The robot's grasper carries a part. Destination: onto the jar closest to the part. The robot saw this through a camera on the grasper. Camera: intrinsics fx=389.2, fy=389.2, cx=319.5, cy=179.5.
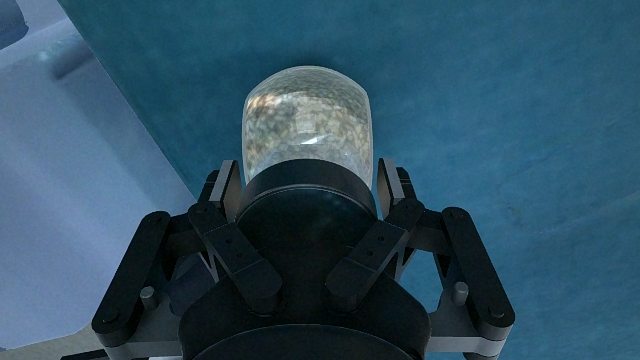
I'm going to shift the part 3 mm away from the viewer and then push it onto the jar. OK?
Yes. It's already straight, so go ahead.

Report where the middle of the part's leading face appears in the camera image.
(307, 215)

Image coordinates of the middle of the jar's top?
(309, 208)

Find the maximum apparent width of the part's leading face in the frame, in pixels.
137

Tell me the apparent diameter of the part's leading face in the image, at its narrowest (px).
104

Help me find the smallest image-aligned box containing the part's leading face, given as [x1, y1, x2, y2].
[238, 157, 375, 262]

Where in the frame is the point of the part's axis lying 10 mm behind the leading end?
(307, 229)

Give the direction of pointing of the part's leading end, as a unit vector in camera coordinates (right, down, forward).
[-0.01, -0.59, 0.81]

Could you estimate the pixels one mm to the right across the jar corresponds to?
2.0

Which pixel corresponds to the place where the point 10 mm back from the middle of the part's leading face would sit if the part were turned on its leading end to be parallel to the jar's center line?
(307, 229)

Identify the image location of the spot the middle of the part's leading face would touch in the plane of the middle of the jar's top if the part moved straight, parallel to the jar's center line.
(307, 204)

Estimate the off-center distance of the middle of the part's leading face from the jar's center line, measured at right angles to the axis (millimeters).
3
